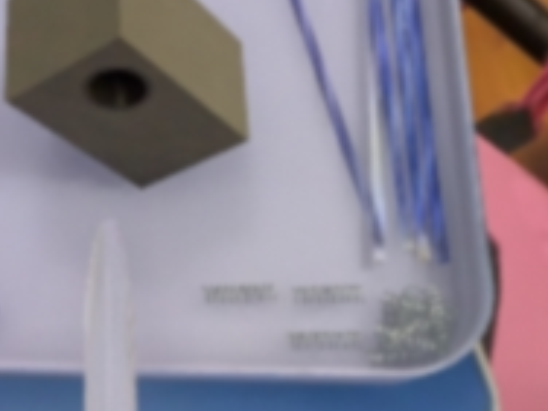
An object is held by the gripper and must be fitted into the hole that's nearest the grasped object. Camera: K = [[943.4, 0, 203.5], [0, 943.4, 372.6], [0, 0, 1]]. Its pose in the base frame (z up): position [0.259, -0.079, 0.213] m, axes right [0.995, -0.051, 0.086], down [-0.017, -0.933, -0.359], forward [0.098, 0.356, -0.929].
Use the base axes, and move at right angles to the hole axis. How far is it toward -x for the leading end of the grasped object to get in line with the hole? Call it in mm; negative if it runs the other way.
-2.4
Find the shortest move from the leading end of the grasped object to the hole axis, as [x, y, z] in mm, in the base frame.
[2.4, 0.0, 0.9]
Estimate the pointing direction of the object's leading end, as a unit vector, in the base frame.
[0.01, 1.00, 0.01]
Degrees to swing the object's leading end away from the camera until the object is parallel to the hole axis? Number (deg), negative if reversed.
1
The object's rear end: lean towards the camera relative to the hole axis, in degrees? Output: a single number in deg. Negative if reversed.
-1
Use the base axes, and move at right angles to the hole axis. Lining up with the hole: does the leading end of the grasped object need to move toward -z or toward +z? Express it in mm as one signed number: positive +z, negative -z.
0.9
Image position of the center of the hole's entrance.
[117, 89]
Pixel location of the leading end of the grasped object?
[108, 223]
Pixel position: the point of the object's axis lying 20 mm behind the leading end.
[109, 312]
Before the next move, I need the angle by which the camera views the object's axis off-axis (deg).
61°
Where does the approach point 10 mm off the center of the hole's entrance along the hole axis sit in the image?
[118, 127]
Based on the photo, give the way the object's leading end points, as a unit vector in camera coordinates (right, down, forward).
[-0.04, -0.94, 0.34]
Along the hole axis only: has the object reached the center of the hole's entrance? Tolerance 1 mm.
No
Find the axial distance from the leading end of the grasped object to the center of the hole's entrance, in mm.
32.7 mm
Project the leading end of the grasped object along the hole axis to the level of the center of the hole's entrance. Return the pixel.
[106, 91]
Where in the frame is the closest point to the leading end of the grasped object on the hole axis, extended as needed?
[120, 220]
